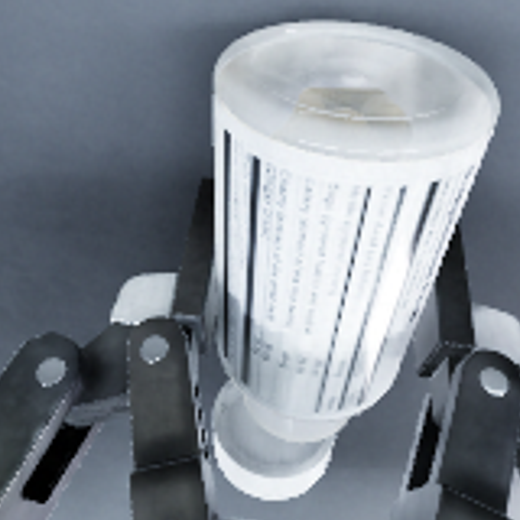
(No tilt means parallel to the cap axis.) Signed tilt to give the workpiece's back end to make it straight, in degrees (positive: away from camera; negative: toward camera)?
+4°
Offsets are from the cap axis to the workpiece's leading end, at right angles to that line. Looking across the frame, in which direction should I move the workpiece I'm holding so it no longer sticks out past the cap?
To the left.
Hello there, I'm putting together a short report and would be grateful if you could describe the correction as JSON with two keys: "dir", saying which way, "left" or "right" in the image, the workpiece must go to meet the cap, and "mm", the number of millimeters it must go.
{"dir": "left", "mm": 6.1}
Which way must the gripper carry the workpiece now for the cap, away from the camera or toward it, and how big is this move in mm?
Toward the camera, 2.3 mm.
